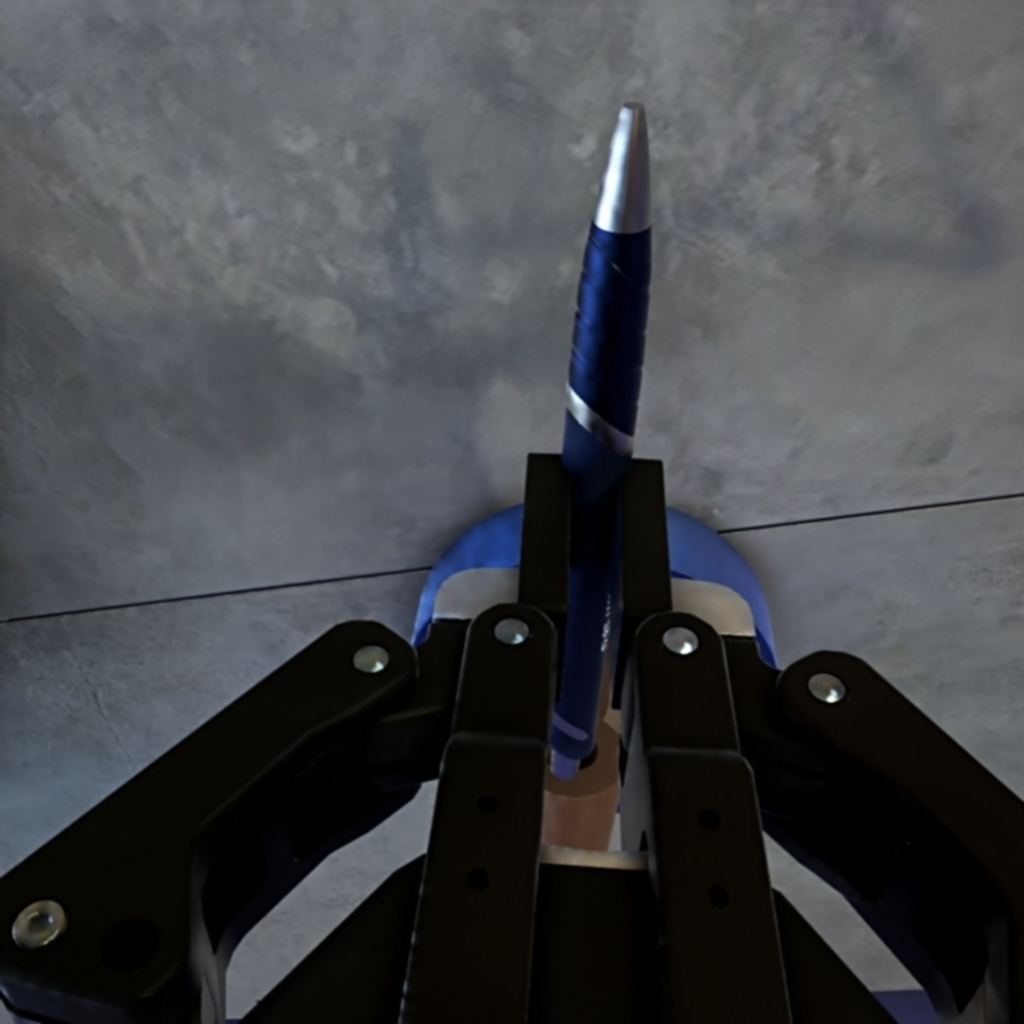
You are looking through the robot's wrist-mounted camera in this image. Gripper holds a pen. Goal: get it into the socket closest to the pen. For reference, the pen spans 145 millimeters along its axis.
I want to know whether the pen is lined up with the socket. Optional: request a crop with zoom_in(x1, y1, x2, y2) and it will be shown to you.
zoom_in(370, 540, 680, 850)
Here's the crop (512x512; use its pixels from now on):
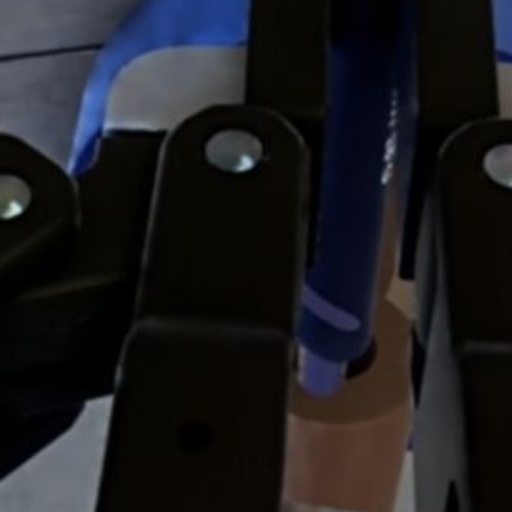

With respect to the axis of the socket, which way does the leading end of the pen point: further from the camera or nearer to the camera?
Further

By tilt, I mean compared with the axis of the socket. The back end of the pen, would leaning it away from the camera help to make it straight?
Yes

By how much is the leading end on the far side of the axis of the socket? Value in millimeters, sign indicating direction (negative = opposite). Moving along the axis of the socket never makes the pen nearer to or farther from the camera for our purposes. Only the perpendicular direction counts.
-12.6

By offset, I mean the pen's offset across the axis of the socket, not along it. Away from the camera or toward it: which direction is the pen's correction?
Away from the camera.

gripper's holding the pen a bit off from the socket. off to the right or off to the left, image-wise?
to the left
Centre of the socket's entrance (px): (330, 348)
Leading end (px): (320, 381)
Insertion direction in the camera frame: [-0.07, 0.79, 0.61]
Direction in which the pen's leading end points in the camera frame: [-0.03, 0.74, 0.67]

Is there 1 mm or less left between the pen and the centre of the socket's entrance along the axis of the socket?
No
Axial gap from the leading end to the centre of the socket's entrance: 8.2 mm
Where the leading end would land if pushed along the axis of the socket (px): (314, 420)
